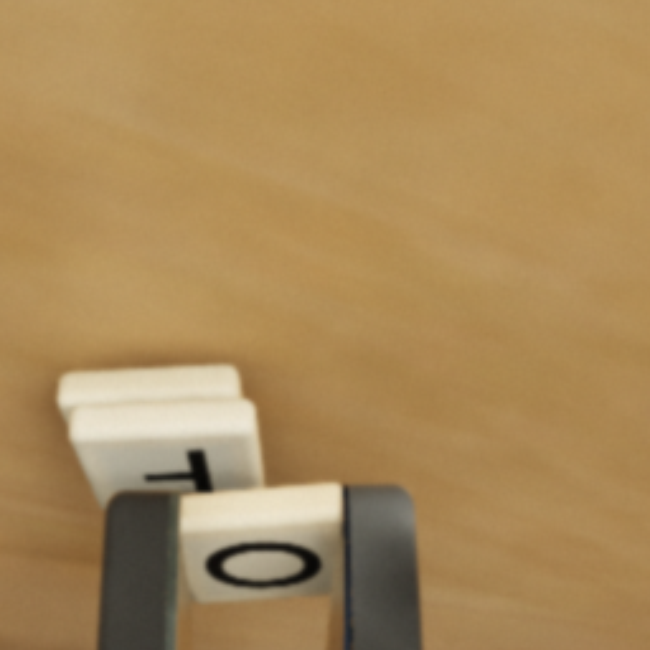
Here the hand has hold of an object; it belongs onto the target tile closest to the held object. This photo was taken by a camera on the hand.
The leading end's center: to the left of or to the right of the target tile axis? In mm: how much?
9 mm right

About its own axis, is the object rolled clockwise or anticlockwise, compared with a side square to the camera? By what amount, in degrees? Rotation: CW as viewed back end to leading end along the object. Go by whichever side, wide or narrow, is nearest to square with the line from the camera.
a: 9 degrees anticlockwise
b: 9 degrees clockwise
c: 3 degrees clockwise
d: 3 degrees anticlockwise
a

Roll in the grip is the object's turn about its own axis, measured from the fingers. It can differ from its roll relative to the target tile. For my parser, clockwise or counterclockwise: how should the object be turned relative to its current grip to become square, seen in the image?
clockwise

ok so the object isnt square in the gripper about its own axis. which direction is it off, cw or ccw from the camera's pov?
ccw

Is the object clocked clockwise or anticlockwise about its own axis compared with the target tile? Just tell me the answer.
Anticlockwise

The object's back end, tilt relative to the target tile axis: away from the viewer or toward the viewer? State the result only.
Toward

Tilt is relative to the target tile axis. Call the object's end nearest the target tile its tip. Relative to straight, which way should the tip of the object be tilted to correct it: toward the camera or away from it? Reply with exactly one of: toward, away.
toward

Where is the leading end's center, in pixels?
(262, 529)

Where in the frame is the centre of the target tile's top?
(171, 476)

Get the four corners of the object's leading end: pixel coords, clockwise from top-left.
(151, 492), (345, 476), (360, 561), (192, 573)

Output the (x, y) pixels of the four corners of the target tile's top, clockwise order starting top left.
(64, 437), (255, 429), (265, 510), (100, 515)

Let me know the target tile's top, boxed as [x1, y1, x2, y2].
[64, 429, 265, 515]

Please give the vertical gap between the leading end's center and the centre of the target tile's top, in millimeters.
6

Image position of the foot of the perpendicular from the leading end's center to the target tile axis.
(169, 530)

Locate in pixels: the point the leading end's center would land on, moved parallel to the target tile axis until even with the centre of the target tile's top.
(261, 475)

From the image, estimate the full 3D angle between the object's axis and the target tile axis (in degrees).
4
